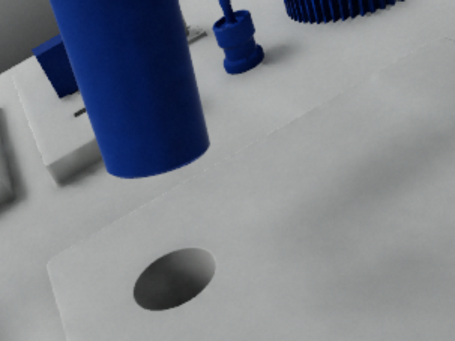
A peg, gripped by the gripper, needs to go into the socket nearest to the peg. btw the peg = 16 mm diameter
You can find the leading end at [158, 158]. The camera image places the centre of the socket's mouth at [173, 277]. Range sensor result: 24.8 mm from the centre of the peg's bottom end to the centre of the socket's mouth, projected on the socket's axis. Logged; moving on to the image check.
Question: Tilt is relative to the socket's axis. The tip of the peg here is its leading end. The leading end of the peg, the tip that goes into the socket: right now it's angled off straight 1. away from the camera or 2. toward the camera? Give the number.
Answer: 2

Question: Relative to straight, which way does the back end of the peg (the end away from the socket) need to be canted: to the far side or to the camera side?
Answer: Camera side

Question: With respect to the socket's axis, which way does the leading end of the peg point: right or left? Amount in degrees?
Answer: 11° left

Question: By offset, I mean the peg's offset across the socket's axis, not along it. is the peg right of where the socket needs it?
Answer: yes

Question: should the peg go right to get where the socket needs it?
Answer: no

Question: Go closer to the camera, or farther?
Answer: Farther.
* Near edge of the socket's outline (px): [185, 302]
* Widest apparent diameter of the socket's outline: 89 px
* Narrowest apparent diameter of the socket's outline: 51 px
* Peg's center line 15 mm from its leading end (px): [128, 48]
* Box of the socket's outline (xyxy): [134, 247, 215, 309]
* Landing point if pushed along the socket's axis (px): [217, 277]
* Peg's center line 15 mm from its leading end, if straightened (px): [110, 59]
